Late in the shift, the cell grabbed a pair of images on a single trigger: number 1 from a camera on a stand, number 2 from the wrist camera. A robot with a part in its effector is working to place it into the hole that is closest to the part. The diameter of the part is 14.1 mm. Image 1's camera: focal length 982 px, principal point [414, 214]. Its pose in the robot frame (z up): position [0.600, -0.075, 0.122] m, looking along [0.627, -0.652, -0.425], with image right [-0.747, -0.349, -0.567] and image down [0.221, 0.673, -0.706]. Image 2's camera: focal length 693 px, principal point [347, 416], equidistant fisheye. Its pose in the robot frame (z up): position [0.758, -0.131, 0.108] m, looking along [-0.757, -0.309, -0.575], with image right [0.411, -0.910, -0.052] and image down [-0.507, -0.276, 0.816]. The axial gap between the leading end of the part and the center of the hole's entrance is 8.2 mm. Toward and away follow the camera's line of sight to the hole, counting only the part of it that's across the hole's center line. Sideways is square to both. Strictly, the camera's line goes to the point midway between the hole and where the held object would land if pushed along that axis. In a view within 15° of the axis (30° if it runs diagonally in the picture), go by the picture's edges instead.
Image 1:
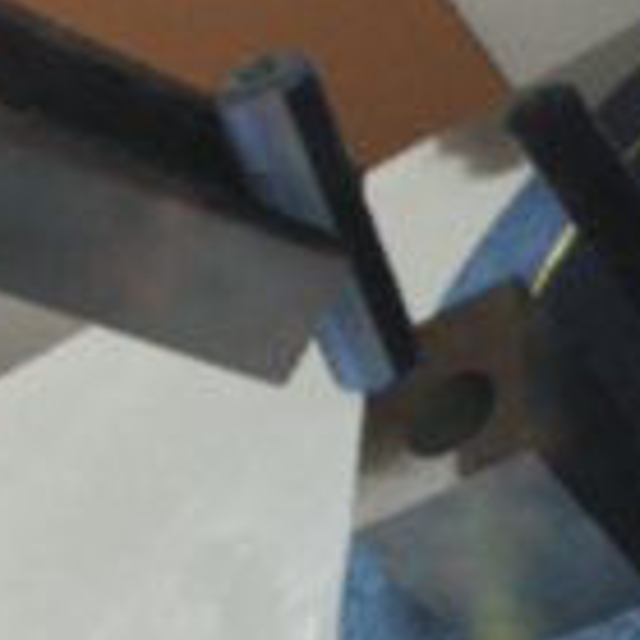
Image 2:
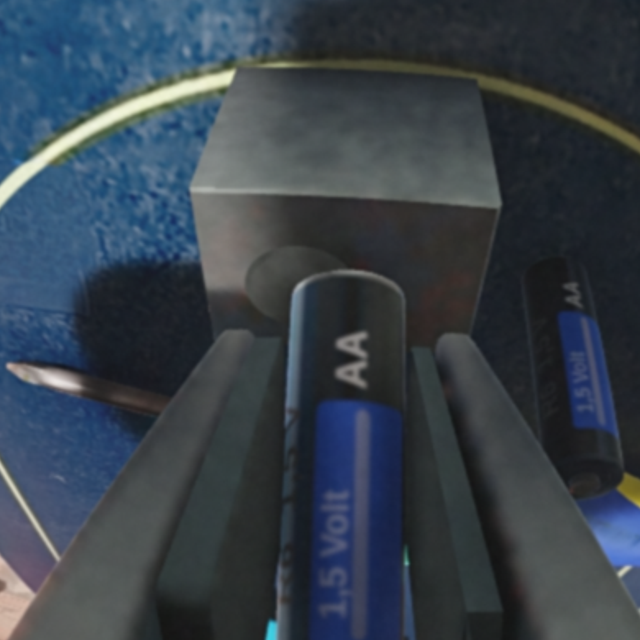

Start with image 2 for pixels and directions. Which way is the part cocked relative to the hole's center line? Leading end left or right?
Left
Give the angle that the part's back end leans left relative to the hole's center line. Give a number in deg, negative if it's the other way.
-3
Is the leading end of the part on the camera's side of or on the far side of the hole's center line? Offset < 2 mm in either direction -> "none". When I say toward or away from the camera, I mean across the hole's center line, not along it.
Camera's side
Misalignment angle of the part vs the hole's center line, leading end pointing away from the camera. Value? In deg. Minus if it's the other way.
-17
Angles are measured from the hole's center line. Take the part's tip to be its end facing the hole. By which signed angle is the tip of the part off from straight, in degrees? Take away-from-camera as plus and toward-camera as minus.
-17°
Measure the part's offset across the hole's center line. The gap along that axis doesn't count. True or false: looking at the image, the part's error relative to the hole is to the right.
True
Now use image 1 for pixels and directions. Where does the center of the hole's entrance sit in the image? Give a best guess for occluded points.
[449, 413]
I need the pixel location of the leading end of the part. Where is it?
[378, 365]
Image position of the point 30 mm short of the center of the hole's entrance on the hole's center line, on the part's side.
[323, 272]
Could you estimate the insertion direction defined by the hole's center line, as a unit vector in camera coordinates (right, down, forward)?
[0.57, 0.71, 0.43]
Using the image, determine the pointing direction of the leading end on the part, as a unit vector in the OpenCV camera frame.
[0.29, 0.83, 0.47]
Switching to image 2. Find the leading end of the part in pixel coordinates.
[348, 294]
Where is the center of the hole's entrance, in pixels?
[300, 288]
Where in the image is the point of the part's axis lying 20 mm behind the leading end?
[344, 448]
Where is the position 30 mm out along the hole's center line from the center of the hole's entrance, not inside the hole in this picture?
[275, 470]
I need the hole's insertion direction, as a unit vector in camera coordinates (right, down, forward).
[0.05, -0.82, 0.58]
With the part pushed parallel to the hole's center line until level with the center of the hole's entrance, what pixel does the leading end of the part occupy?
[351, 251]
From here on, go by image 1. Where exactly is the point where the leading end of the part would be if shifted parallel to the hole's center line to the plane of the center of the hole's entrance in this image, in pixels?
[409, 399]
